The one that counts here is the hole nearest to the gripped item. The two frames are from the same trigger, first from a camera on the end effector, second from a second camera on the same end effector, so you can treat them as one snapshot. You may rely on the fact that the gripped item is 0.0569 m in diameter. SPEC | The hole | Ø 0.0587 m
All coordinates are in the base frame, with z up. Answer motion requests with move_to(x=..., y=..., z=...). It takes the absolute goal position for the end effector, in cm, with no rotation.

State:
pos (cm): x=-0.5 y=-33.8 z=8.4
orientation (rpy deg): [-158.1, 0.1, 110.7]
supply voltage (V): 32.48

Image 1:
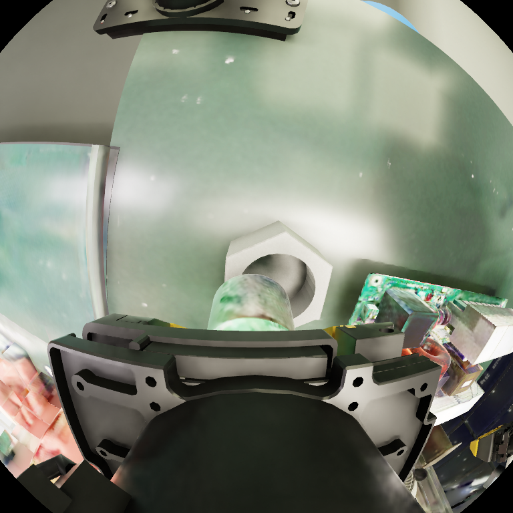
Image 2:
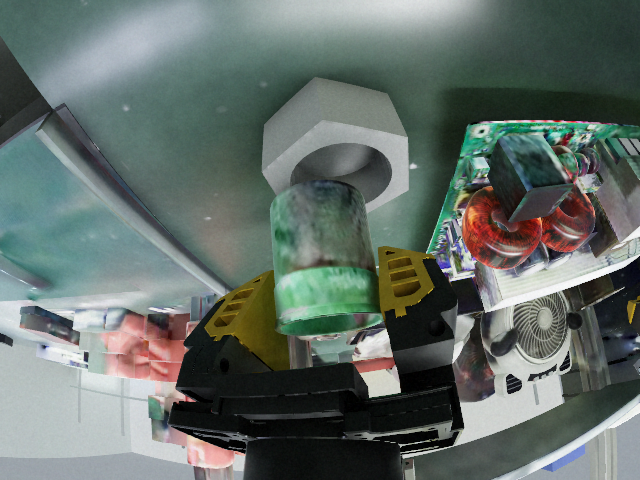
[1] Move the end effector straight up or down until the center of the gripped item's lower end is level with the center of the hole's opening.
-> move_to(x=-0.5, y=-33.8, z=7.9)
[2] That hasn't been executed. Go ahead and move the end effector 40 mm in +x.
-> move_to(x=3.5, y=-33.8, z=8.4)
